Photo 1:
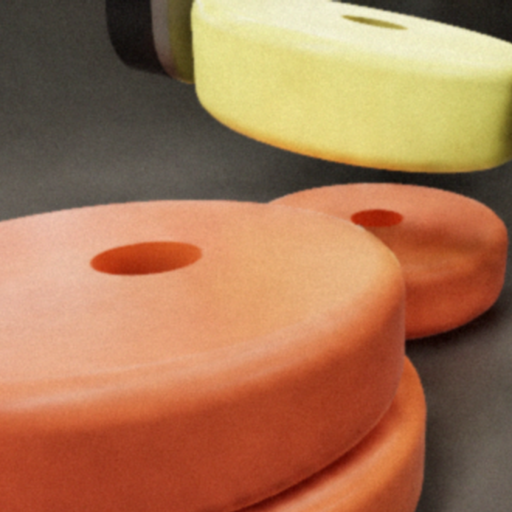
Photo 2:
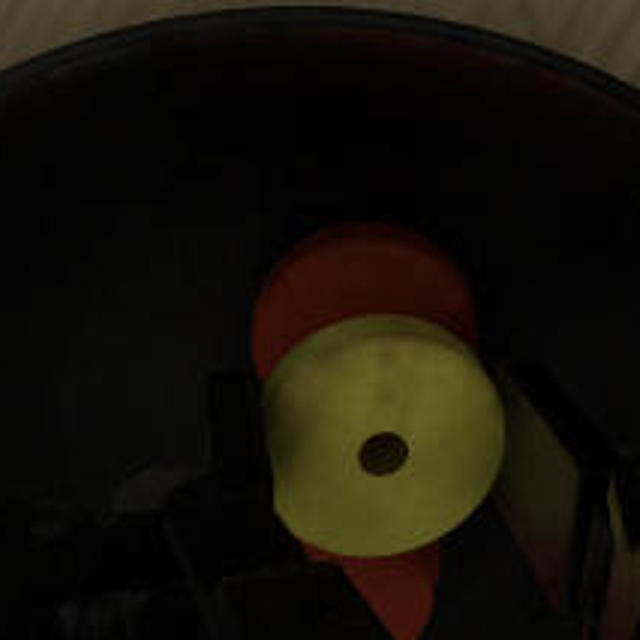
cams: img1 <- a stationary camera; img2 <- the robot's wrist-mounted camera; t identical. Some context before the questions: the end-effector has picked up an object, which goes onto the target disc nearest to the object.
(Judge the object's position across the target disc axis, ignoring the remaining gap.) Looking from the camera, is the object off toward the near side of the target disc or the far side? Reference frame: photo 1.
Near side

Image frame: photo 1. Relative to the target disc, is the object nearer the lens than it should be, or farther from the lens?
Nearer

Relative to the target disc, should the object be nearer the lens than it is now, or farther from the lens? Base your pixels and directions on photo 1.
Farther

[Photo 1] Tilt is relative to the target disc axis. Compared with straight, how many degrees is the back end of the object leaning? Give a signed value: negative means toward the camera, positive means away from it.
-3°

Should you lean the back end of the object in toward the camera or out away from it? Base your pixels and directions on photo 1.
away

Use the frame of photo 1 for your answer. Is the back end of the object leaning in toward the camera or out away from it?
toward

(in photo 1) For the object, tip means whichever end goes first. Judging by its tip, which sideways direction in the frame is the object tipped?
Left

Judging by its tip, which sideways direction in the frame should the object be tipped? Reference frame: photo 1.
Right

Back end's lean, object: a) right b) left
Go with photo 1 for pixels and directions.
a

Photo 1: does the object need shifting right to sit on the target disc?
yes
